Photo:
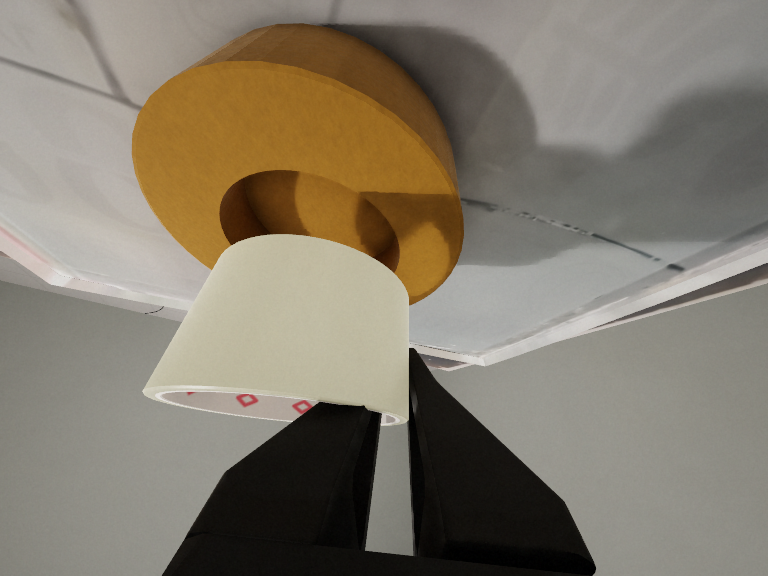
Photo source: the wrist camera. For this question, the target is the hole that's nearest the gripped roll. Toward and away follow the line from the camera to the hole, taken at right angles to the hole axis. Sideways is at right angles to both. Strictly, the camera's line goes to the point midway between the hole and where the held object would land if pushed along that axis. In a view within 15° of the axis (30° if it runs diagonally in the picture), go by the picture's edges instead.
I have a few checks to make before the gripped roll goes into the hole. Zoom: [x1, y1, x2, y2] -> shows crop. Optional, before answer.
[40, 10, 480, 450]
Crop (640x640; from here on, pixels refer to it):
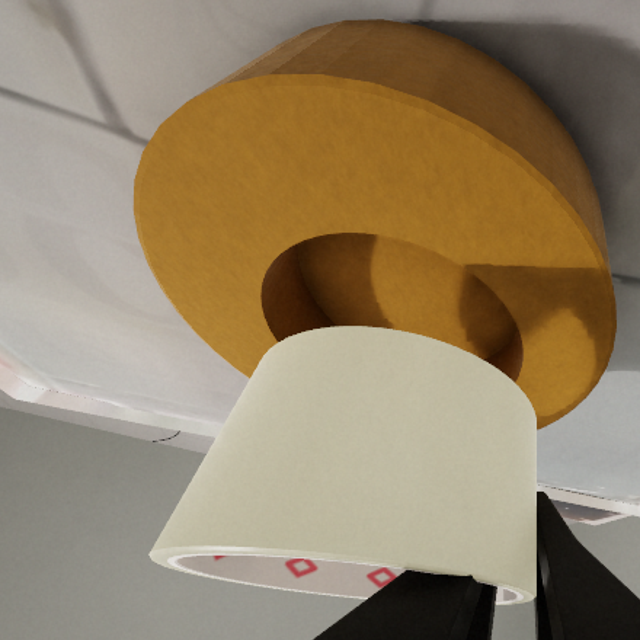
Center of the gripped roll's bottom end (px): [405, 422]
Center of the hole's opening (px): [399, 351]
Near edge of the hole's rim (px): [424, 247]
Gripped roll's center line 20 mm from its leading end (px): [391, 480]
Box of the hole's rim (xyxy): [261, 233, 523, 416]
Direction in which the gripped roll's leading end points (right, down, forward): [0.06, -0.83, 0.55]
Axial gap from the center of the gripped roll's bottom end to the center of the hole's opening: 24.8 mm
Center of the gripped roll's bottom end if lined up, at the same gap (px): [381, 410]
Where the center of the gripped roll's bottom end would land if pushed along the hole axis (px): [420, 363]
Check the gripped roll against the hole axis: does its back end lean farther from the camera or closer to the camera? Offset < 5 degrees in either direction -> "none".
none
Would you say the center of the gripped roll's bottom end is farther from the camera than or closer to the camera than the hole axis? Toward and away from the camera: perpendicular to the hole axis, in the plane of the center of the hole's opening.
Farther
